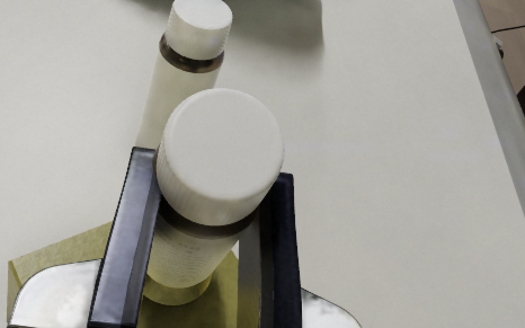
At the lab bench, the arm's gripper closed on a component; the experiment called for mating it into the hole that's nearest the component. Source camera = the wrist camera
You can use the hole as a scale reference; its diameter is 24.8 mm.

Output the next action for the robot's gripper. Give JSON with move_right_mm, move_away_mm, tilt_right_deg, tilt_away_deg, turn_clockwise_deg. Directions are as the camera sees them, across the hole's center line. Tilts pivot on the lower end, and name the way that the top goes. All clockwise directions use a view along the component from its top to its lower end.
{"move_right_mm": -0.2, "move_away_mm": -0.5, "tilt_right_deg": -1, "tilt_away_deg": 19, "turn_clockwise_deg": 0}
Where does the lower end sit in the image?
[178, 245]
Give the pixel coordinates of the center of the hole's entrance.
[171, 263]
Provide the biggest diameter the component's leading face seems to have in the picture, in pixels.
85 px
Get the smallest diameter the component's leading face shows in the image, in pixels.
82 px
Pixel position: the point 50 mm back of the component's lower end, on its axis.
[203, 191]
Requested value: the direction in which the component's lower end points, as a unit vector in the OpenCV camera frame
[-0.19, 0.49, 0.85]
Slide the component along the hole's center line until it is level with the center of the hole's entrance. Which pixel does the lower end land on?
[172, 262]
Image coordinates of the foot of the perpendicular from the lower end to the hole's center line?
[177, 246]
